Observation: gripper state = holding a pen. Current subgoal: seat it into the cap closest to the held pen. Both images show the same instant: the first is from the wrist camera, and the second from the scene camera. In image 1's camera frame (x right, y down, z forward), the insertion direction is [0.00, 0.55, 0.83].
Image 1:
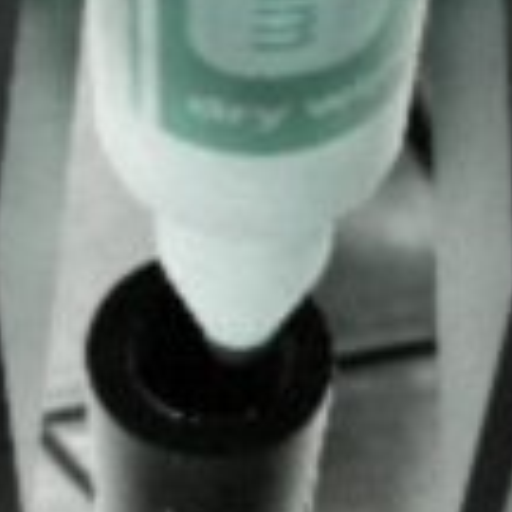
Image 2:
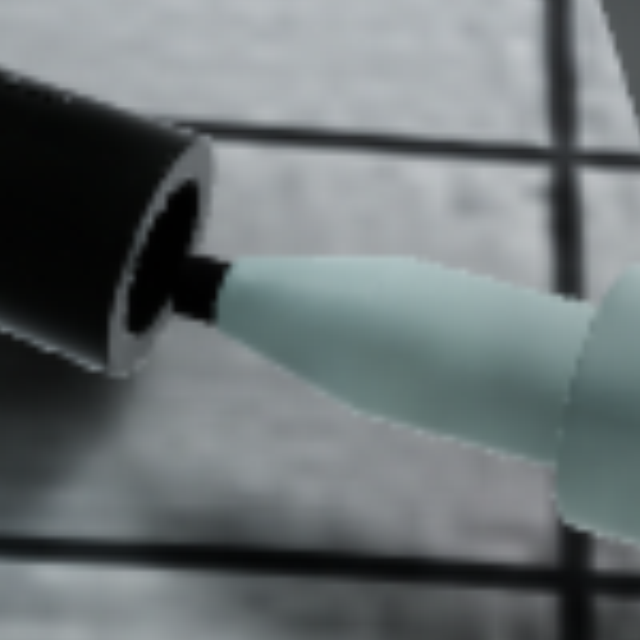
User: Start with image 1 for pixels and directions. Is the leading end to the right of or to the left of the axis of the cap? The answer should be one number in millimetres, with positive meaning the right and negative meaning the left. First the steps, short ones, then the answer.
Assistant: Leading end at (238, 335), cap at (210, 349)
Gap along the axis ≈ 2.2 mm
Pushed straight in, it lands at (236, 354)
Its miss has a component of 27.0 px to the right
Scale that way ≈ 15.9 px/mm
Offset = 27.0 / 15.9 = 1.7 mm
So: 1.7

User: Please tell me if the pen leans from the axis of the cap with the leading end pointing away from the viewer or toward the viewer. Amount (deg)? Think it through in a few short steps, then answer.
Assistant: If it were straight, the pen would be seen about 33° from end-on
It's seen about 26° from end-on
Its tail end leans 33 - 26 = 7° toward the viewer, so its leading end points away from the viewer
So: 7° away
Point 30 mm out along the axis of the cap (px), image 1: (228, 39)
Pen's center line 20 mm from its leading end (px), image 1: (246, 176)
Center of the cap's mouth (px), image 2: (162, 257)
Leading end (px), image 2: (183, 283)
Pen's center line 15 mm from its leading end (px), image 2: (410, 343)
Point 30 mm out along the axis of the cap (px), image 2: (614, 430)
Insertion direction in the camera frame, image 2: [-0.90, -0.35, 0.26]
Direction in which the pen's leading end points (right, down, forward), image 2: [-0.91, -0.25, 0.34]
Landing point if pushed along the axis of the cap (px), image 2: (151, 271)
